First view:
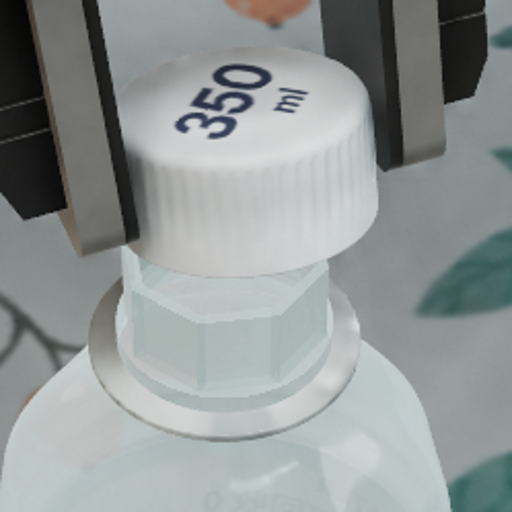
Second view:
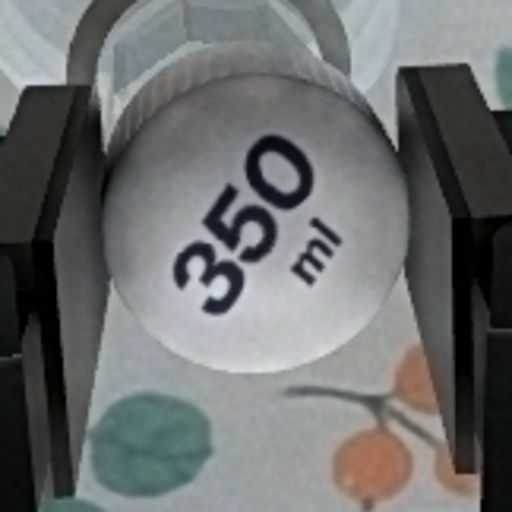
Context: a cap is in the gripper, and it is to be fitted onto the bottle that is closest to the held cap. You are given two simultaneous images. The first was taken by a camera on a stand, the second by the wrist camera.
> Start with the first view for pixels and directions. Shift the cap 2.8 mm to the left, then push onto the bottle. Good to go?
Not yet. Swing the cap's back end 4.6° to the right and 14.4° toward the viewer, pivoting on its leading end. Then make that move, and push it straight on.
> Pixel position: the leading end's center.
(247, 213)
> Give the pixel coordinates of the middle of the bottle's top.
(223, 250)
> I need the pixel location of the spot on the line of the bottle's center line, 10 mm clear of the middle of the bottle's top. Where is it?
(223, 186)
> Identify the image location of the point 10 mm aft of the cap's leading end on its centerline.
(240, 135)
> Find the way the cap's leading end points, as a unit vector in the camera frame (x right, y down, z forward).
[0.07, 0.85, 0.52]
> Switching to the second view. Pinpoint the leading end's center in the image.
(247, 181)
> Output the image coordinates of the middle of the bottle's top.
(218, 141)
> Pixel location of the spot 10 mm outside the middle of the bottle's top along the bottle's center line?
(225, 192)
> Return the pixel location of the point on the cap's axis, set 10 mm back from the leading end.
(254, 212)
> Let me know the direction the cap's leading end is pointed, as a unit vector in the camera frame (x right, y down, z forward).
[-0.10, -0.13, 0.99]
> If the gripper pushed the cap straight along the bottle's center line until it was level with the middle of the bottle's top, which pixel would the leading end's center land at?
(242, 149)
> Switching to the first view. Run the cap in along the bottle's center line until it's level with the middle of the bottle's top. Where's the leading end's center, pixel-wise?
(247, 253)
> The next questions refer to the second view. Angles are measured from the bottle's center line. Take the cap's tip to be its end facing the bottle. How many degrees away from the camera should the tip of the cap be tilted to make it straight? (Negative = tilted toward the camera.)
-15.0°
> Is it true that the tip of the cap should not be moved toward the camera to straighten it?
No
